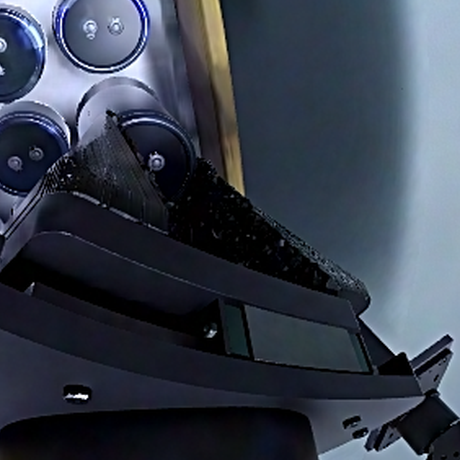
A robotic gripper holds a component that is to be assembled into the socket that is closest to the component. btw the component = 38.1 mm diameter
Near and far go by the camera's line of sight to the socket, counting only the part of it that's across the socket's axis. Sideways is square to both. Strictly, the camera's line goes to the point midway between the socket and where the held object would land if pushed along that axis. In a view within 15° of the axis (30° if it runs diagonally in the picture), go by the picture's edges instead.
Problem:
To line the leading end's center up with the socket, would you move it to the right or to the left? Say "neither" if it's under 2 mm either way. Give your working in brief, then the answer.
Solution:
Leading end at (121,126), socket at (119,118)
Gap along the axis ≈ 9.1 mm
Pushed straight in, it lands at (117,119)
Its miss has a component of 1.8 px to the left
Scale that way ≈ 2.18 px/mm
Offset = 1.8 / 2.18 = 0.8 mm
=> neither
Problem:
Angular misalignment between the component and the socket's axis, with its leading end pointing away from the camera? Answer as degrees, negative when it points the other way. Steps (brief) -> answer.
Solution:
If it were straight, the component would be seen about 23° from end-on
It's seen about 19° from end-on
Its back end leans 23 - 19 = 4° nearer to the camera, so its leading end points further from the camera
=> 4
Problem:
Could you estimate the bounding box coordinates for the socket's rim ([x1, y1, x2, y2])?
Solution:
[76, 77, 160, 157]
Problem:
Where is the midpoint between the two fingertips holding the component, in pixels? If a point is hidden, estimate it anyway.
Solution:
(145,152)
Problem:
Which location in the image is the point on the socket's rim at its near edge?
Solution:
(101,81)
